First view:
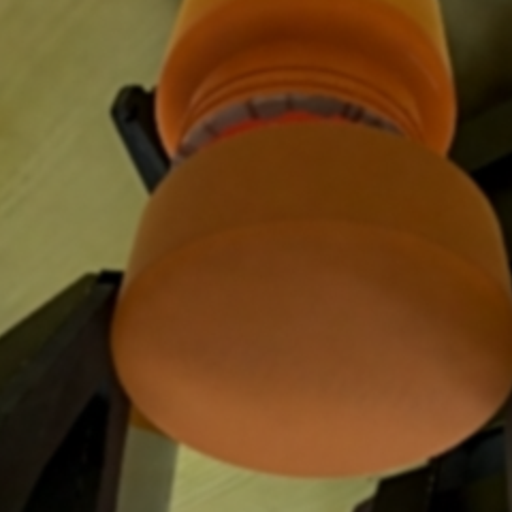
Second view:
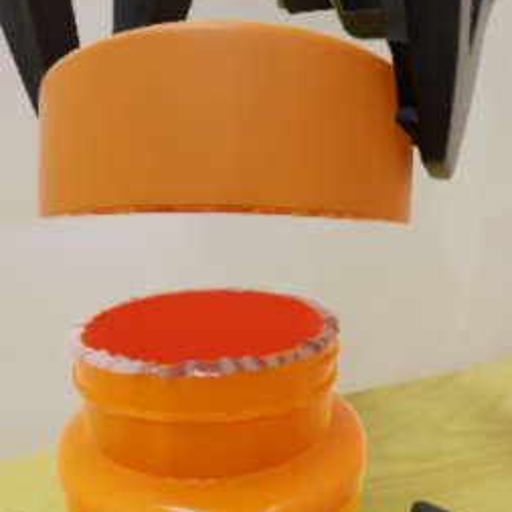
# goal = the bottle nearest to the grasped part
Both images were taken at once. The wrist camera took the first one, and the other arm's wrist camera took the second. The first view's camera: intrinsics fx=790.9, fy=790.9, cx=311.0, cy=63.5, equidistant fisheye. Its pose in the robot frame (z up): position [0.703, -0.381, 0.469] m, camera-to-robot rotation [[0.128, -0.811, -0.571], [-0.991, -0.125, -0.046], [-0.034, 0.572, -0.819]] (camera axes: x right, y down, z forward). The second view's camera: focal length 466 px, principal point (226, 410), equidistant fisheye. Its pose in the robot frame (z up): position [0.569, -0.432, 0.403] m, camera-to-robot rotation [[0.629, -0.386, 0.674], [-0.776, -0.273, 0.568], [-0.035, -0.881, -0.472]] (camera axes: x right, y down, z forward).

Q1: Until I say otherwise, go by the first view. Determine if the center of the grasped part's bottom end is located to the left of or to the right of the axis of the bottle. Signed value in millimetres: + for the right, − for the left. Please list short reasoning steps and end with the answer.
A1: Leading end at (318, 272), bottle at (300, 202)
Gap along the axis ≈ 15.3 mm
Pushed straight on, it lands at (321, 194)
Its miss has a component of 20.3 px to the right
Scale that way ≈ 6.66 px/mm
Offset = 20.3 / 6.66 = 3.0 mm
=> 3.0
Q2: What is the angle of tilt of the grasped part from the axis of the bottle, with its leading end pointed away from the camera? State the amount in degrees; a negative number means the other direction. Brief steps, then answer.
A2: Leading end at (318, 272)
10 mm back along its center line: (317, 327)
If it were straight, that would be at (316, 331)
The difference has a component of 4.2 px nearer to the camera
At about 4.55 px/mm, that's 4.2 / 4.55 = 0.9 mm
Its rear end leans asin(0.9 / 10) = 5° that way, so its leading end points further from the camera
=> 5
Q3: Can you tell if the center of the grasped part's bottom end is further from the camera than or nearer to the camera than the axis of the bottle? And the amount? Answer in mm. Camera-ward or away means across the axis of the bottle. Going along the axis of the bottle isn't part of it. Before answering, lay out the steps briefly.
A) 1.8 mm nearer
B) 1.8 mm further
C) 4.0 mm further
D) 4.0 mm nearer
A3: The first view: leading end at (318, 272), bottle at (300, 202)
The second view: leading end at (224, 212), bottle at (203, 316)
Let g be the gap along the axis, d the offset away from the first view's camera, and s the offset to the right in the first view
s ≈ 3.1 mm
In the first view it looks 9.5 mm out along the axis: 0.71 g + 0.71 d - 0.01 s = 9.5
In the second view it looks 14.5 mm out along the axis: 0.96 g - 0.22 d - 0.17 s = 14.5
Solving: g = 15.2 mm, d = -1.8 mm
=> A
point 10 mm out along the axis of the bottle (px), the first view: (297, 251)
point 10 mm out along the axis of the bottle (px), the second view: (200, 249)
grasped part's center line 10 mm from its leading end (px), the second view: (225, 142)
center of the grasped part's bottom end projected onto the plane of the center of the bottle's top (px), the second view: (227, 315)
